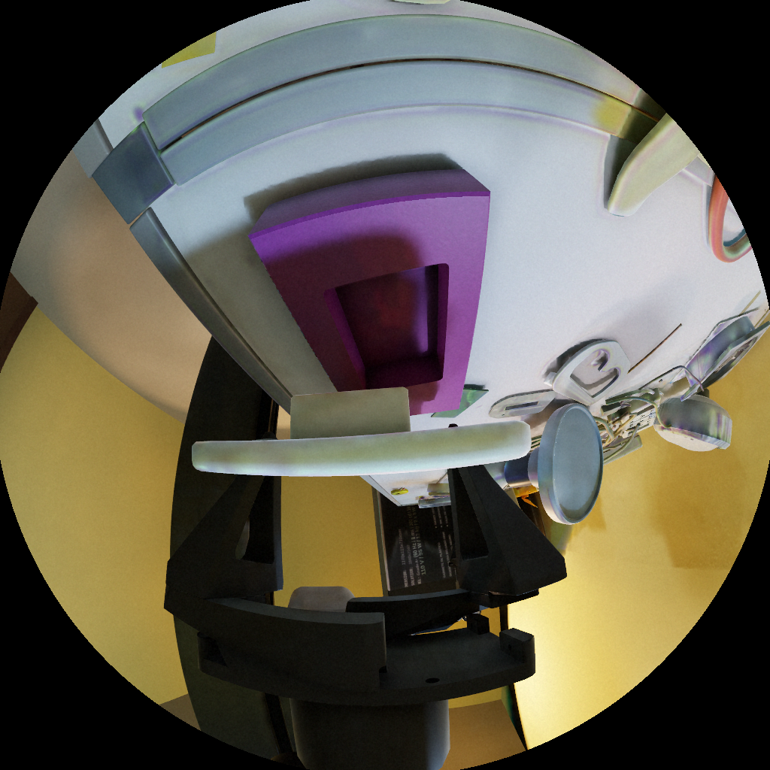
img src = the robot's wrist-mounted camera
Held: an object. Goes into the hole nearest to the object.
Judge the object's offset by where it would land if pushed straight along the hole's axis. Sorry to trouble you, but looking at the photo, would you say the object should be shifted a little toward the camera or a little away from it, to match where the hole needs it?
toward

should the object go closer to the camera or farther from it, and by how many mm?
closer to the camera, 18.3 mm

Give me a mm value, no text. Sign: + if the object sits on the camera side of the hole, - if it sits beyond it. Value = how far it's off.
-18.3

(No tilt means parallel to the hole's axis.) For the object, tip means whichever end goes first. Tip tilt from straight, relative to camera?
12° toward the camera.

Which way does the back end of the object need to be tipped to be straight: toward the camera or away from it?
The back end needs to be tipped toward the camera.

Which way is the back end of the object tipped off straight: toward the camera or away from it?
The back end is tipped away from the camera.

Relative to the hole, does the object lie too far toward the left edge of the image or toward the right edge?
It lies too far toward the left edge.

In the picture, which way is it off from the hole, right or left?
left
